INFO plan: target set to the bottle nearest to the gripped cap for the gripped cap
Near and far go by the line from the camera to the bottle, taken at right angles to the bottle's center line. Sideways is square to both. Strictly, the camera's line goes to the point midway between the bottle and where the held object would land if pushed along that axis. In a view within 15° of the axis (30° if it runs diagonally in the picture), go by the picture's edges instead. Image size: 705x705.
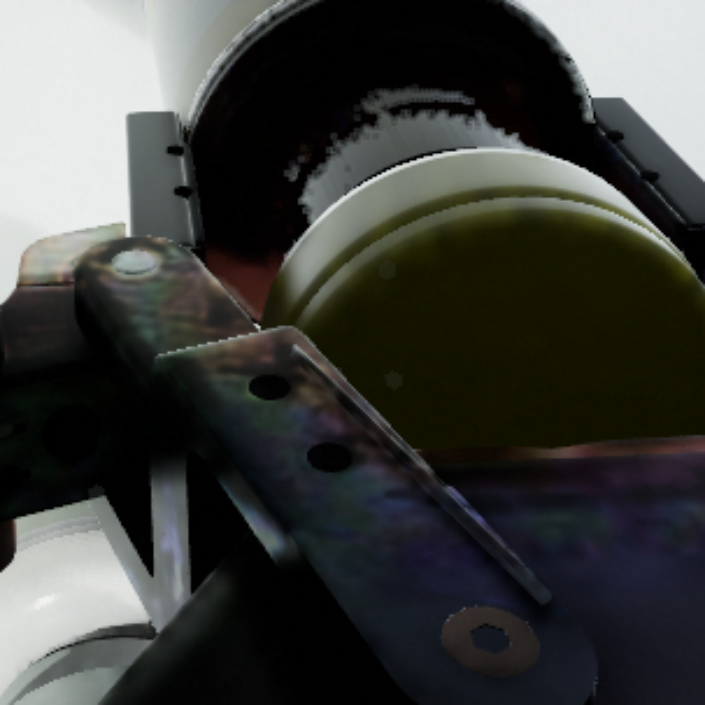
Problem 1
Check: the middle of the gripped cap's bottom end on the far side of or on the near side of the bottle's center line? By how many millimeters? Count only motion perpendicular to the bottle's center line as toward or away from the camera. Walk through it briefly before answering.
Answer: Leading end at [466, 340], bottle at [447, 290]
Gap along the axis ≈ 10.8 mm
Pushed straight on, it lands at [436, 280]
Its miss has a component of 13.9 px to the near side
Scale that way ≈ 8.14 px/mm
Offset = 13.9 / 8.14 = 1.7 mm
Answer: near side, 1.7 mm
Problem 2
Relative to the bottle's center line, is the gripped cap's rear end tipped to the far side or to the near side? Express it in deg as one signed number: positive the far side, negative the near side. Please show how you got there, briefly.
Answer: Leading end at [466, 340]
10 mm back along its center line: [495, 400]
If it were straight, that would be at [498, 405]
The difference has a component of 4.9 px to the near side
At about 8.99 px/mm, that's 4.9 / 8.99 = 0.5 mm
Its rear end leans asin(0.5 / 10) = 3° that way, so its leading end points to the far side
Answer: -3
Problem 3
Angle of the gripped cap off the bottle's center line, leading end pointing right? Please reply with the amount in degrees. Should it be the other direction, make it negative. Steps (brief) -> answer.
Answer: Leading end at [466, 340]
10 mm back along its center line: [495, 400]
If it were straight, that would be at [498, 405]
The difference has a component of 1.1 px left
At about 11.52 px/mm, that's 1.1 / 11.52 = 0.1 mm
Its rear end leans asin(0.1 / 10) = 1° that way, so its leading end points right
Answer: 1
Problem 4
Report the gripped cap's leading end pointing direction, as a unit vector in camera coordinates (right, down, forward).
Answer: [-0.06, -0.39, 0.92]
